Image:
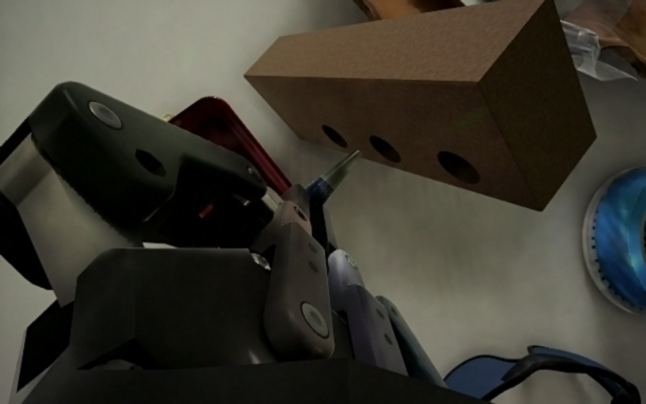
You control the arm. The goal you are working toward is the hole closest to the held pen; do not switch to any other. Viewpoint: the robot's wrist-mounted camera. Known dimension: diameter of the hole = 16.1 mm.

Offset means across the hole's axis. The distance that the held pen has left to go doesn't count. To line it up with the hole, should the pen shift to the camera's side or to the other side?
the camera's side
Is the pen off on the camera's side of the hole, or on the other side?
the other side
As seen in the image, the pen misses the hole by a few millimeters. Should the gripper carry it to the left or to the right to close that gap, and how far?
To the right, 7.3 mm
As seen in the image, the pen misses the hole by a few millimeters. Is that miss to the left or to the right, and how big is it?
To the left, 7.3 mm
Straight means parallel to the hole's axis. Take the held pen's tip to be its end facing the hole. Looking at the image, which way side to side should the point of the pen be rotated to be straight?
Left
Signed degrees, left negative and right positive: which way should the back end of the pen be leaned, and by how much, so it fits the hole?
+4.9°
